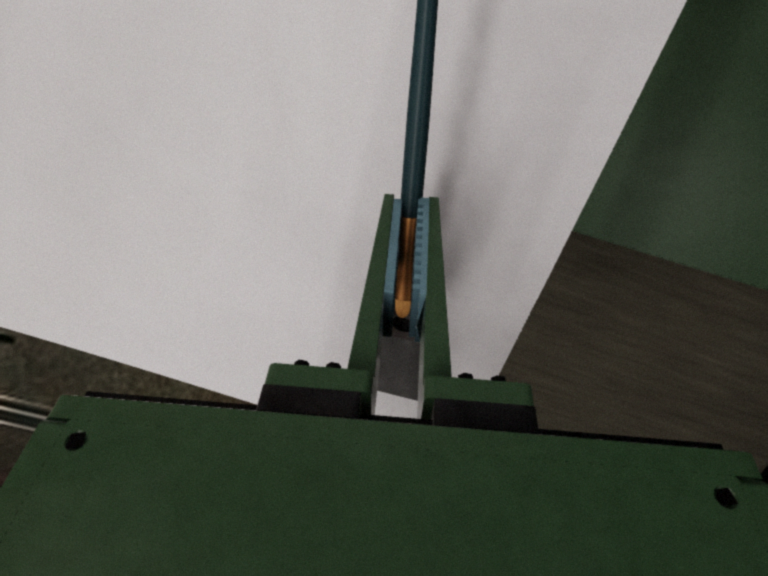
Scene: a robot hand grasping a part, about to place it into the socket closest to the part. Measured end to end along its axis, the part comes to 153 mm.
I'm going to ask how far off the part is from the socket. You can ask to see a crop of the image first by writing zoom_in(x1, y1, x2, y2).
zoom_in(350, 250, 450, 350)
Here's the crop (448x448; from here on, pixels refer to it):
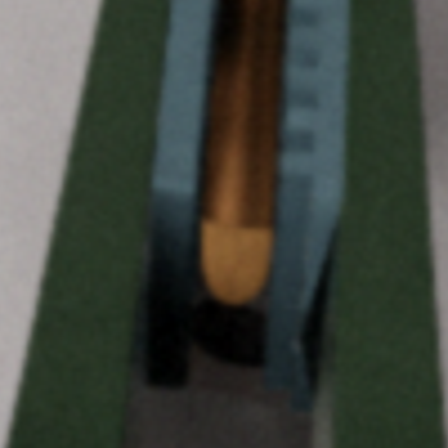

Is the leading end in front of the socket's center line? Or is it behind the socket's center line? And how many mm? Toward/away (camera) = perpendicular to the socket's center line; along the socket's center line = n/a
behind, 2 mm

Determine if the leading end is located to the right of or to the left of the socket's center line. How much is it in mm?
left, 1 mm

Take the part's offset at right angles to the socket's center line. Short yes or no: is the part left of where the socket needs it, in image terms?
Yes

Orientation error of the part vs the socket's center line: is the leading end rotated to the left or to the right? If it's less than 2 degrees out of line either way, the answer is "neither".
right

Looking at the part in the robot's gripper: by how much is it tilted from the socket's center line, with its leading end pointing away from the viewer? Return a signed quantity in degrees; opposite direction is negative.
-7

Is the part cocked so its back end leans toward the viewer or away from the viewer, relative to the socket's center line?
away
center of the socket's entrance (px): (235, 332)
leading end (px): (232, 304)
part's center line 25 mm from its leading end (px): (253, 50)
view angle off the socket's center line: 53 degrees
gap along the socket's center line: 1 mm
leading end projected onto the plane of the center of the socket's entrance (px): (228, 314)
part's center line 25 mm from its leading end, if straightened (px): (315, 81)
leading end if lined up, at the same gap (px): (239, 322)
